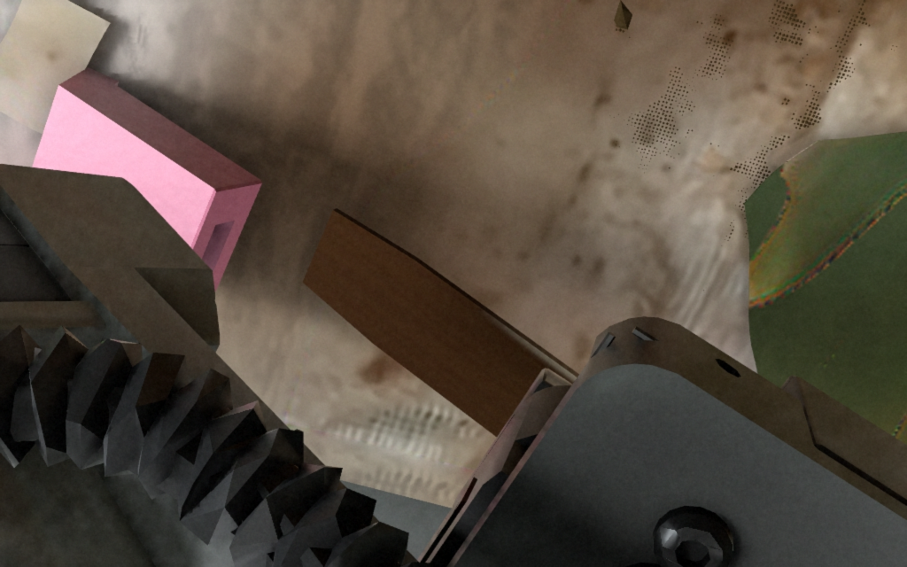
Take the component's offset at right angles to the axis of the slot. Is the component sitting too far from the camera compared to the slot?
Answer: No
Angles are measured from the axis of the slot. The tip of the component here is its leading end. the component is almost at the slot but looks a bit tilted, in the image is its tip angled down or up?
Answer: its tip is angled up.
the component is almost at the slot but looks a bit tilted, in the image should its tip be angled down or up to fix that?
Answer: its tip should be angled down.
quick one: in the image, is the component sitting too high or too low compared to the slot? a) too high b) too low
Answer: a
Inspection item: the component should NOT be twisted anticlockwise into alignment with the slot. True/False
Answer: True
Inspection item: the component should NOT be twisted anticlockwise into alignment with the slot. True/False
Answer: True
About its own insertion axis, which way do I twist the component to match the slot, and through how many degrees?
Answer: Clockwise, through 10 degrees.
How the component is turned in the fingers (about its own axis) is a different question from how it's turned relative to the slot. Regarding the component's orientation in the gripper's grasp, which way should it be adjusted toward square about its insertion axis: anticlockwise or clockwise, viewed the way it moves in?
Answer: Clockwise
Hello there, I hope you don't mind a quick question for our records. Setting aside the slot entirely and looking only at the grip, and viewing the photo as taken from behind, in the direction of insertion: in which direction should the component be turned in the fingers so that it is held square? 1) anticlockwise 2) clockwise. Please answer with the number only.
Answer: 2
